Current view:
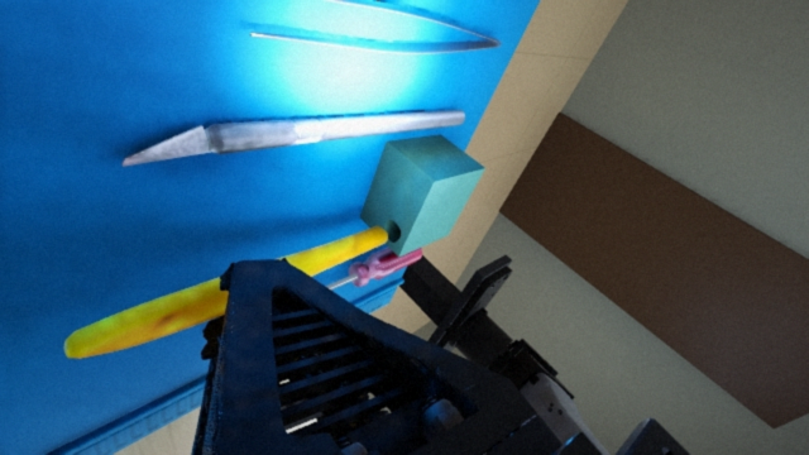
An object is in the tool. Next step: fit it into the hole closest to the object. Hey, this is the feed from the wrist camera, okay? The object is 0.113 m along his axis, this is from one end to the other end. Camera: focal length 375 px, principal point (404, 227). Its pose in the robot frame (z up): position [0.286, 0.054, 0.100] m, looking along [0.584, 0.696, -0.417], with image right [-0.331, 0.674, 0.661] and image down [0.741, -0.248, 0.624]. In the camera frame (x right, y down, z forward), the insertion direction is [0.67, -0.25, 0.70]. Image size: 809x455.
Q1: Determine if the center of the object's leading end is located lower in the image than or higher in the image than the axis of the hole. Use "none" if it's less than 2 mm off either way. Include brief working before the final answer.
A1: Leading end at (382, 234), hole at (392, 231)
Gap along the axis ≈ 6.4 mm
Pushed straight in, it lands at (392, 230)
Its miss has a component of 0.5 px up in the image
Scale that way ≈ 2.15 px/mm
Offset = 0.5 / 2.15 = 0.2 mm
Answer: none
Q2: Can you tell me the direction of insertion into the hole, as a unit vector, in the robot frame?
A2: [0.00, 1.00, 0.00]
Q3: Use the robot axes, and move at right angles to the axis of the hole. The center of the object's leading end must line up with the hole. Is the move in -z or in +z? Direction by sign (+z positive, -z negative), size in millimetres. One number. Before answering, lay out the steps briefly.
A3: Move down in the image ≈ 0.2 mm, along [0.58, 0.00, 0.81]
Move away from the camera ≈ 0.2 mm, along [0.81, 0.00, -0.58]
z: 0.2 × 0.81 + 0.2 × -0.58 = 0.0 mm
Answer: 0.0
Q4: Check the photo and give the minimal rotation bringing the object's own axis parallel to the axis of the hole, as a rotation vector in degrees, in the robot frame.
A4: [7, 0, 8]
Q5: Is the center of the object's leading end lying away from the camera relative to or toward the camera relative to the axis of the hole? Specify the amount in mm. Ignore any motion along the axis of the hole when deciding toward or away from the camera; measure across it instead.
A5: toward, 0.2 mm
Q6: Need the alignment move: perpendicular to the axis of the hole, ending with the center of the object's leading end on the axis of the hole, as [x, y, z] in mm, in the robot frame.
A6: [0.3, 0.0, 0.1]
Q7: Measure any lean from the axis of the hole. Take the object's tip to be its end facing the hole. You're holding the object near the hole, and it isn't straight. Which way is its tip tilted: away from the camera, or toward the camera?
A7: away
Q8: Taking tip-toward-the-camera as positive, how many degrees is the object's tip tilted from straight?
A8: -11 degrees
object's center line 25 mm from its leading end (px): (345, 248)
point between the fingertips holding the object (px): (250, 282)
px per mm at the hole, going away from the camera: 1.4
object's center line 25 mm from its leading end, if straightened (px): (338, 250)
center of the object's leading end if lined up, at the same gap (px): (382, 234)
